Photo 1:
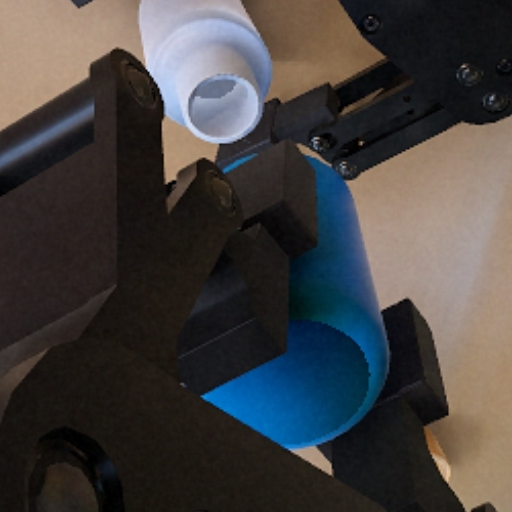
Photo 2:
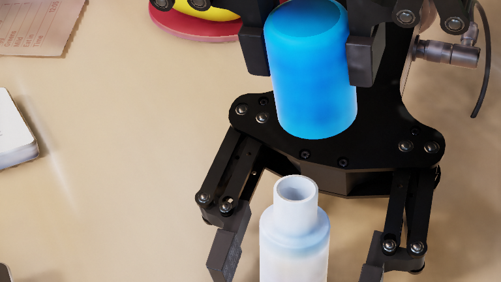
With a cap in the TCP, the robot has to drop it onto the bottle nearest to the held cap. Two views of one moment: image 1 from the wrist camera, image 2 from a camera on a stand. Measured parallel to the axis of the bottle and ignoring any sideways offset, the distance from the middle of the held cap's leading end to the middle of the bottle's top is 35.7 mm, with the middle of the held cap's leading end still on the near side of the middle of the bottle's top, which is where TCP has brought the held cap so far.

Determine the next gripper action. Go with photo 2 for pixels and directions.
Swing the cap's back end 7.2 deg right and 6.3 deg away from the camera, pivoting on its leading end. Shift the cap 6.1 mm left and 1.6 mm away from the camera. Then guide it straight on.
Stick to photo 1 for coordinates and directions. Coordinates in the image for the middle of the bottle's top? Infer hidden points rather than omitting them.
[223, 106]
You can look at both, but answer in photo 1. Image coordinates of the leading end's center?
[277, 221]
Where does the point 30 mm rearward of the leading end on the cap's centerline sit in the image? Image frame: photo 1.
[286, 344]
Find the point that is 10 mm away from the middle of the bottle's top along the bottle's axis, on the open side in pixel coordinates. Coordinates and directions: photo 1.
[231, 128]
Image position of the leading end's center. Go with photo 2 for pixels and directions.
[317, 111]
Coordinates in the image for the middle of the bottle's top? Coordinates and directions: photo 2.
[295, 189]
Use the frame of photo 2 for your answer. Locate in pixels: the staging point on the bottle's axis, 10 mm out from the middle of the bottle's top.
[296, 167]
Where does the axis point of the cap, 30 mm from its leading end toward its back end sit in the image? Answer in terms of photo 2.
[308, 37]
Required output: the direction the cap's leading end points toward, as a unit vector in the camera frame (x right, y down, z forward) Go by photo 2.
[0.15, 0.71, 0.69]
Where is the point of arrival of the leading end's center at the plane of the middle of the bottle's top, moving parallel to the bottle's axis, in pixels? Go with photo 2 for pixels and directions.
[313, 193]
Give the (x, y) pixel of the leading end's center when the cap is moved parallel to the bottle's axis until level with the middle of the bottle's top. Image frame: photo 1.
[241, 129]
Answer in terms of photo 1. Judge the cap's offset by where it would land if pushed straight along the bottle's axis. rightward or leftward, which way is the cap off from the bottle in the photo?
rightward
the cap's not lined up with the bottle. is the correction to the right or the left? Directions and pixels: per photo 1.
to the left
